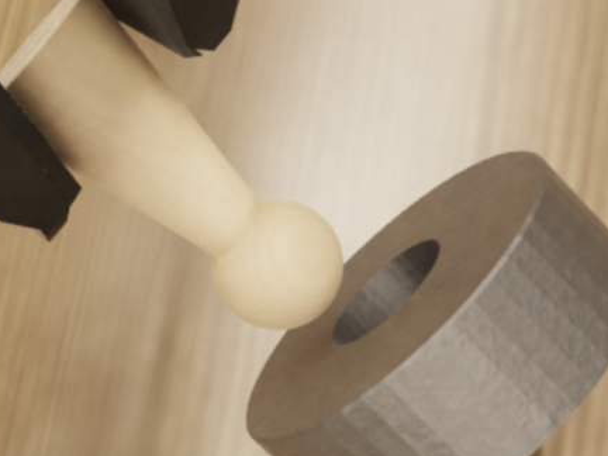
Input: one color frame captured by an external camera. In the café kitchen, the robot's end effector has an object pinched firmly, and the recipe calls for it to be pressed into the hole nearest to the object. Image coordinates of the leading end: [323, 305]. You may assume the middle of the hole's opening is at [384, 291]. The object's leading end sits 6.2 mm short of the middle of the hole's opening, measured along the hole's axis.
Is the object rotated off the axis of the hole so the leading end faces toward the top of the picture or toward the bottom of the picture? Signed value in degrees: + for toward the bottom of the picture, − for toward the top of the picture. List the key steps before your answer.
Leading end at [323, 305]
50 mm back along its center line: [84, 94]
If it were straight, that would be at [93, 79]
The difference has a component of 16.1 px toward the bottom of the picture
At about 6.77 px/mm, that's 16.1 / 6.77 = 2.4 mm
Its tail end leans asin(2.4 / 50) = 3° that way, so its leading end points toward the top of the picture
Answer: -3

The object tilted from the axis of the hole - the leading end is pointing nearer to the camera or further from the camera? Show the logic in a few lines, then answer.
If it were straight, the object would be seen about 75° from end-on
It's seen about 69° from end-on
Its tail end leans 75 - 69 = 6° nearer to the camera, so its leading end points further from the camera
Answer: Further

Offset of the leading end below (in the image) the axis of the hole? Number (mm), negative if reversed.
+8.3
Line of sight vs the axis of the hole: 73°
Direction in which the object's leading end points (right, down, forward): [0.74, 0.61, 0.29]
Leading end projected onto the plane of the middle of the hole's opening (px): [350, 332]
